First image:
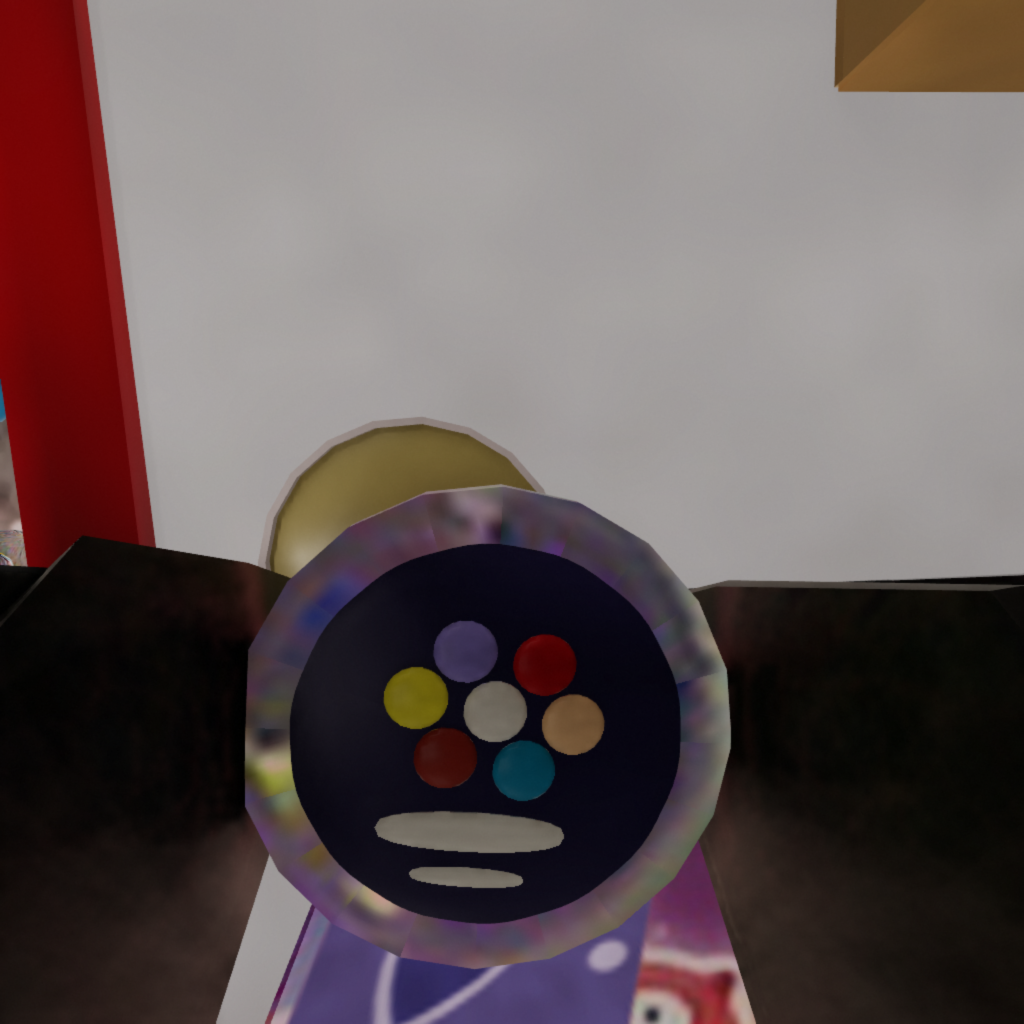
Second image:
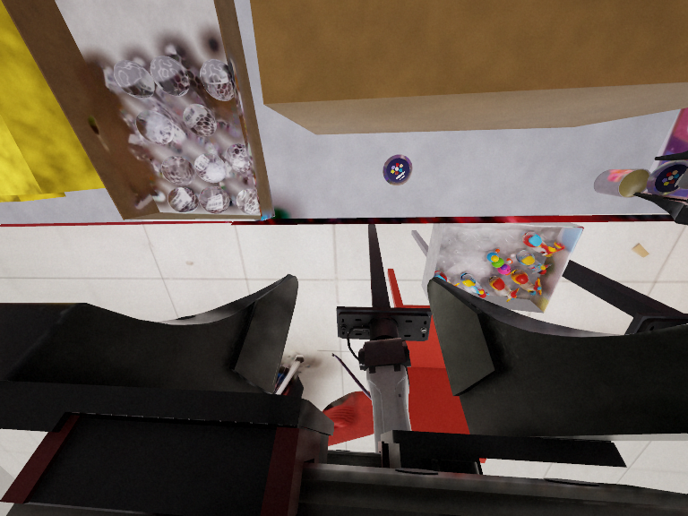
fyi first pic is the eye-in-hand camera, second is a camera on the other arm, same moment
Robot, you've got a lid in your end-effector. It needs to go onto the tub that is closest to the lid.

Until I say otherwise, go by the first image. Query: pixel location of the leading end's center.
x=487, y=715
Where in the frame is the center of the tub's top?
x=414, y=570
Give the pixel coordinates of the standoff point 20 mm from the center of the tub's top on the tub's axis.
x=398, y=608
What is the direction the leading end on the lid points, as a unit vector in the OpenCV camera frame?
[-0.06, -0.09, 0.99]
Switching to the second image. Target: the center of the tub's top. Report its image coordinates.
x=634, y=183
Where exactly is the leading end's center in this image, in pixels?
x=667, y=178
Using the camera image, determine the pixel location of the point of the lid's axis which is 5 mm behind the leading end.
x=671, y=178
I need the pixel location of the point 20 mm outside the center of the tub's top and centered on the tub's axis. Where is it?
x=649, y=184
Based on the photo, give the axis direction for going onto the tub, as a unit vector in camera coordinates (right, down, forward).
[0.08, -0.39, 0.92]
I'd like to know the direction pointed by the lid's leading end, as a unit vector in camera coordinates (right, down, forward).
[0.12, -0.39, 0.91]
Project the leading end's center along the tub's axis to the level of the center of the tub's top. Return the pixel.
x=644, y=177
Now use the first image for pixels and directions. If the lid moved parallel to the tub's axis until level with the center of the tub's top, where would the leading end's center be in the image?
x=483, y=631
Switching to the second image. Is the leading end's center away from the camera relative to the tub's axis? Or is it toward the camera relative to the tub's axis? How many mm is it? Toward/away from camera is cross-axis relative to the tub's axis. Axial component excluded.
8.8 mm away
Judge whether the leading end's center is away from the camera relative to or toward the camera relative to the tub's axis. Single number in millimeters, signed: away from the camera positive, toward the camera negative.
8.8
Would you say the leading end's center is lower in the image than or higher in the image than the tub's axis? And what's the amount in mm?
10.2 mm higher
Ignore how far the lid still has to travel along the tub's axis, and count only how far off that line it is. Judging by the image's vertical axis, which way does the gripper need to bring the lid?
Down
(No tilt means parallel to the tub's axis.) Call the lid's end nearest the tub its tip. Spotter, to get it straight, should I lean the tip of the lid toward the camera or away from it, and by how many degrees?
Toward the camera, 2°
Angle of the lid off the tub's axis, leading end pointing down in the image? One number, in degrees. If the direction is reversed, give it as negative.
0
